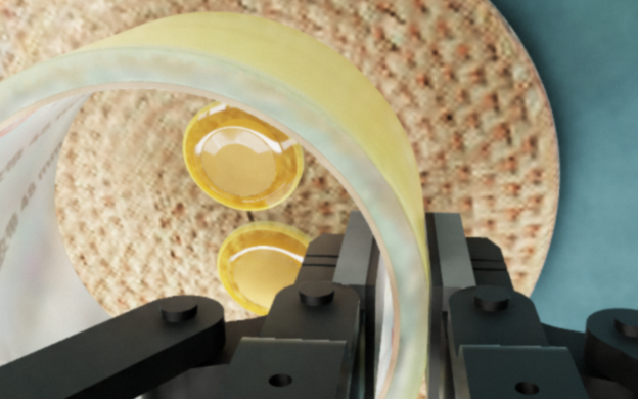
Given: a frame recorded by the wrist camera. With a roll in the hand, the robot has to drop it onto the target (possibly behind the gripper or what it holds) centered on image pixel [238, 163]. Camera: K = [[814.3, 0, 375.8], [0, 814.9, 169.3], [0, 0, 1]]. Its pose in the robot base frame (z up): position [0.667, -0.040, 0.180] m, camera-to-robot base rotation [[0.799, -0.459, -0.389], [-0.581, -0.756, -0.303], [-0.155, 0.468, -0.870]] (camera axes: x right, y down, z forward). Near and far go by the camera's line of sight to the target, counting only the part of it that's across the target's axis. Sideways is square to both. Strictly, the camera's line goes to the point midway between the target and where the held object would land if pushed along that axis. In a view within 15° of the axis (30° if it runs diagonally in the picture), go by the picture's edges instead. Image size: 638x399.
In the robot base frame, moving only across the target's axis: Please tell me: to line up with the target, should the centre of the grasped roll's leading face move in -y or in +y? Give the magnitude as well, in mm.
4 mm +y
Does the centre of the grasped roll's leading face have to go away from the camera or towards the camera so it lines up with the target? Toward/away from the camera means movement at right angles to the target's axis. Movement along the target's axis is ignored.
Towards
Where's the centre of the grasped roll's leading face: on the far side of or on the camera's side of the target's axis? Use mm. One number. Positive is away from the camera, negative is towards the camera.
+2
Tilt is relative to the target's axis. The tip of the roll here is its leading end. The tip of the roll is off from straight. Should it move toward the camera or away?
toward
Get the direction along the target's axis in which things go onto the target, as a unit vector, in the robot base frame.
[0.00, 0.00, -1.00]
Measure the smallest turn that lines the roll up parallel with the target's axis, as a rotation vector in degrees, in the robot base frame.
[5, -13, 0]
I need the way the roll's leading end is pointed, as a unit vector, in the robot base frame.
[-0.22, -0.09, -0.97]
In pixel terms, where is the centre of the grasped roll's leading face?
(224, 212)
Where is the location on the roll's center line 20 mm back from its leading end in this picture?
(204, 245)
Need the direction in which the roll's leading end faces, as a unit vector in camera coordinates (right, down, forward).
[0.03, -0.29, 0.96]
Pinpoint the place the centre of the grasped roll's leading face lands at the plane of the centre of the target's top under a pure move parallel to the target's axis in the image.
(247, 176)
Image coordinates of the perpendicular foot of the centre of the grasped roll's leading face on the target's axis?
(214, 198)
